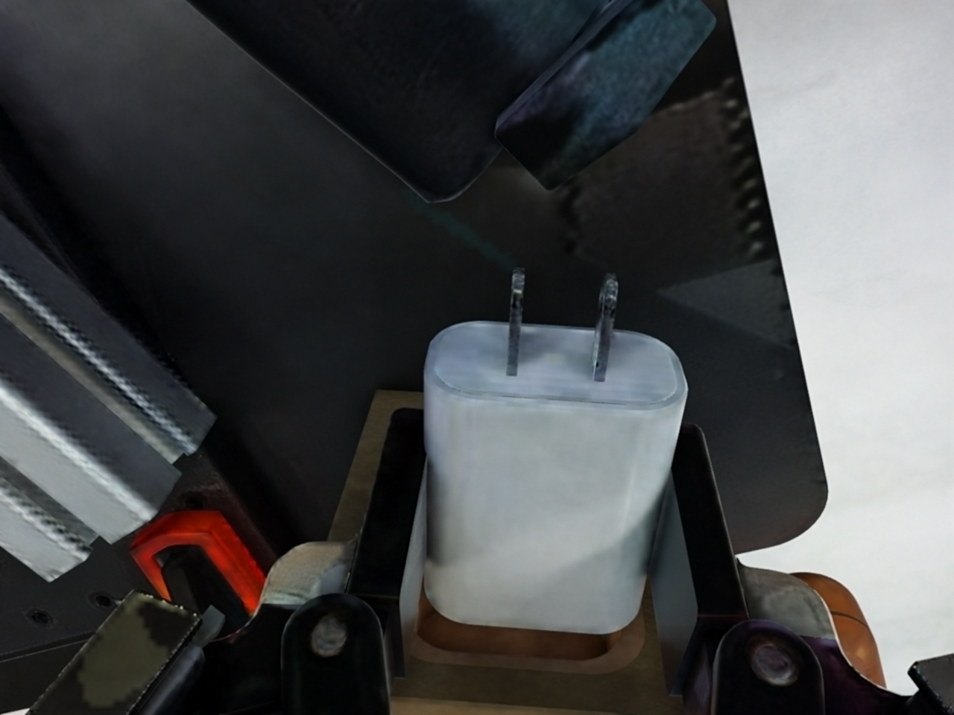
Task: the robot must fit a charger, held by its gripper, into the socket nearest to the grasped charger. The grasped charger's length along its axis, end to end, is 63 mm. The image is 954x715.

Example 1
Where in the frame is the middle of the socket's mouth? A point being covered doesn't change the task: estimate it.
(515, 601)
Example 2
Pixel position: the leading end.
(531, 578)
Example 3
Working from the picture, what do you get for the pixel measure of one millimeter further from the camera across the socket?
4.1
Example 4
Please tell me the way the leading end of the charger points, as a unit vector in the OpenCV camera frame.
[-0.04, 0.85, 0.53]
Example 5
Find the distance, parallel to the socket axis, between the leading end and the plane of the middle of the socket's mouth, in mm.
8 mm
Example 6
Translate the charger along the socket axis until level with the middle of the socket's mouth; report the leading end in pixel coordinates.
(528, 610)
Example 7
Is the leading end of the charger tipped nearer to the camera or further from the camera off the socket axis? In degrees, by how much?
further, 1.0 degrees
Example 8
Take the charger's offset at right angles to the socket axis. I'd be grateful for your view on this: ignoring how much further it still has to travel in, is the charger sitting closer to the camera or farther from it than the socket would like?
closer
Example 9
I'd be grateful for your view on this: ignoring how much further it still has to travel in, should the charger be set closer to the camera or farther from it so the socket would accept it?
farther
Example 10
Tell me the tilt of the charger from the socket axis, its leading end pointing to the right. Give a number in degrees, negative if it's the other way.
-0.7
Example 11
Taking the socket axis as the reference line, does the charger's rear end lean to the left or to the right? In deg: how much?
right, 0.7 degrees
